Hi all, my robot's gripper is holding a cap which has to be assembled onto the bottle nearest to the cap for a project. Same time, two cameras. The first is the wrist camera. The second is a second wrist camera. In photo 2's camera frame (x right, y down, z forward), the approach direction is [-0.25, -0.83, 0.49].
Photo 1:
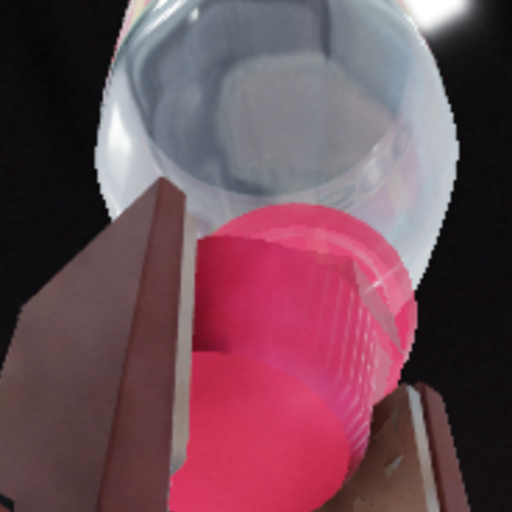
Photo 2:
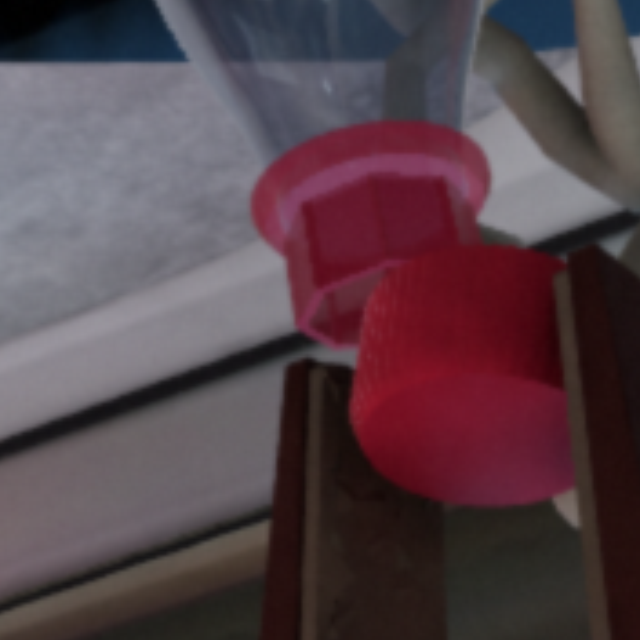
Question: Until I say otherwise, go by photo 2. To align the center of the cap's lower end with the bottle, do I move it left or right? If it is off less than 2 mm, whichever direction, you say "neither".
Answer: Left

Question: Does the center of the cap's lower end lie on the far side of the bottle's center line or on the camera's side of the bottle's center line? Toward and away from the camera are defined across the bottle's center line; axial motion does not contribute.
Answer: Camera's side

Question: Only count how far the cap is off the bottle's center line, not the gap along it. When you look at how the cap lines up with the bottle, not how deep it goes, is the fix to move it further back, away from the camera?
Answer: Yes

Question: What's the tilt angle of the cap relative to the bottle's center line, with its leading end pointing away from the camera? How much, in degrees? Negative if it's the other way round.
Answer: 14
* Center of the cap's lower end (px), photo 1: (243, 339)
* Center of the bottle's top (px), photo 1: (301, 379)
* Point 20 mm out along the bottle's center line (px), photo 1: (310, 466)
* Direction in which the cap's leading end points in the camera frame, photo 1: [0.12, -0.49, 0.86]
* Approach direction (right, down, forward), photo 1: [-0.06, -0.21, 0.97]
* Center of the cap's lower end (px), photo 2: (491, 328)
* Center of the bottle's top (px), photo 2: (396, 306)
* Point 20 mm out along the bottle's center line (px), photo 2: (427, 459)
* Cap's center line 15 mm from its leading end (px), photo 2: (485, 437)
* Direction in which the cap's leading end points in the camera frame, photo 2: [0.00, -0.71, 0.70]
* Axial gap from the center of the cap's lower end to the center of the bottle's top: 7.6 mm
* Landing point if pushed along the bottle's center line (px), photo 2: (477, 272)
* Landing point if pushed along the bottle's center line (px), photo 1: (242, 310)

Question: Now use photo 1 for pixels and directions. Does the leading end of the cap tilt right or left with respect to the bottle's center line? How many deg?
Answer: Right, 11°

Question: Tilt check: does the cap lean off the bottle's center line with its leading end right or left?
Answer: Right
